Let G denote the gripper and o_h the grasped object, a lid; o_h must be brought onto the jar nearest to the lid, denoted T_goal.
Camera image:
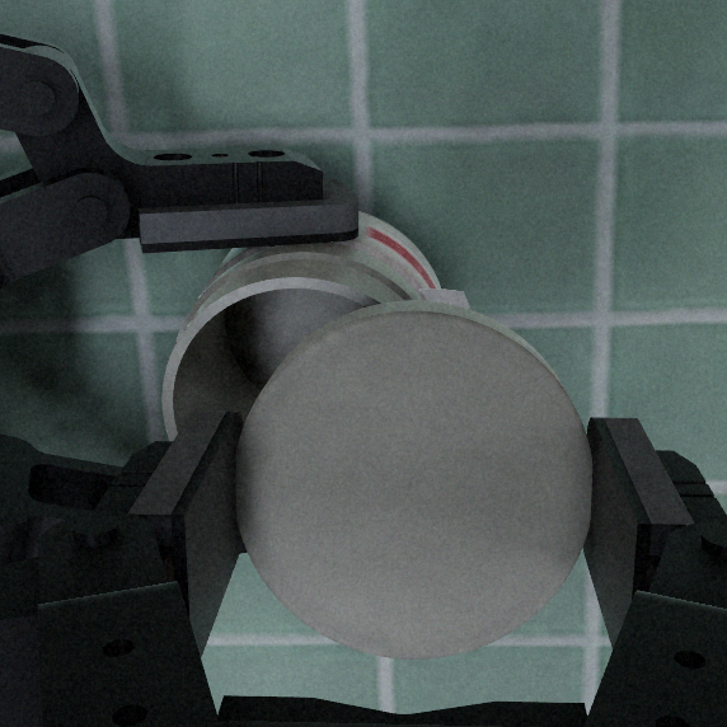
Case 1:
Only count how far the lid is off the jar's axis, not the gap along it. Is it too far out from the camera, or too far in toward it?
Too far out from the camera, 2.1 mm.
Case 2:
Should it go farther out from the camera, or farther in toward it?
Farther in toward the camera, 2.1 mm.
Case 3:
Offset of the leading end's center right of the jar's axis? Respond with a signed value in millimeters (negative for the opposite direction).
+19.4
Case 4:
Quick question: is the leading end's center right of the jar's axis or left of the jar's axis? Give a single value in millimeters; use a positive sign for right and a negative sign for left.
+19.4
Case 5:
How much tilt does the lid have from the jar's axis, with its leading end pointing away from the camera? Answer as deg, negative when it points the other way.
+11
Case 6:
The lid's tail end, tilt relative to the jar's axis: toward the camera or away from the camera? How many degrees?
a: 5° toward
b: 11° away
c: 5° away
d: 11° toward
d
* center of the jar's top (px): [301, 410]
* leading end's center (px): [414, 468]
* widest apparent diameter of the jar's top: 281 px
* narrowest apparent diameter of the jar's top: 252 px
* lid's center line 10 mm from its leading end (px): [413, 488]
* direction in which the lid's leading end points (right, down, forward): [0.01, -0.15, 0.99]
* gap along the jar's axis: 9.3 mm
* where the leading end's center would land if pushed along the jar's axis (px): [415, 441]
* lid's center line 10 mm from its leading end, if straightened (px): [412, 499]
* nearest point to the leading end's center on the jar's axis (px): [293, 435]
